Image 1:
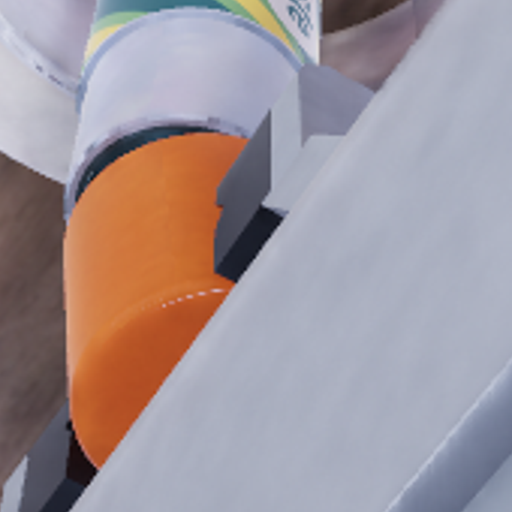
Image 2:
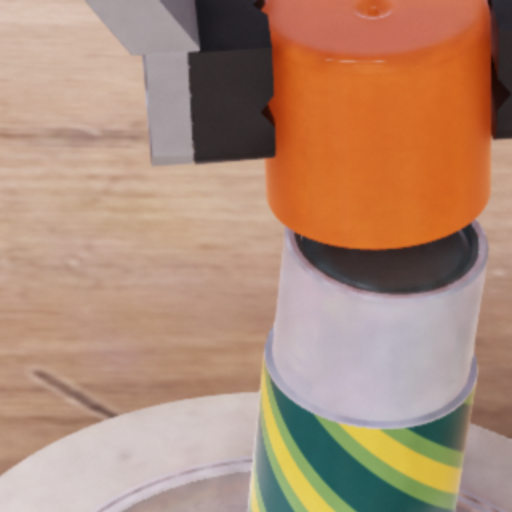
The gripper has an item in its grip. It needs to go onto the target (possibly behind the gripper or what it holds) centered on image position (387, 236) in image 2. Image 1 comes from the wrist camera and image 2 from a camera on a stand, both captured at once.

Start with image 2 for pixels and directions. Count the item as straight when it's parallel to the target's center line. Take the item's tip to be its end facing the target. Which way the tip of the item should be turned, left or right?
It should be turned to the left.

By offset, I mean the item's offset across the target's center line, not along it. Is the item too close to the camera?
No.

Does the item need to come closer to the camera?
Yes.

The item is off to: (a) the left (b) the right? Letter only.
a

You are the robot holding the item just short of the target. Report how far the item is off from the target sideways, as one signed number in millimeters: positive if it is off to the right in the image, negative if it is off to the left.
-2 mm

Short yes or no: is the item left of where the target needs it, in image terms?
Yes

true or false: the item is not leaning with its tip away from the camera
true
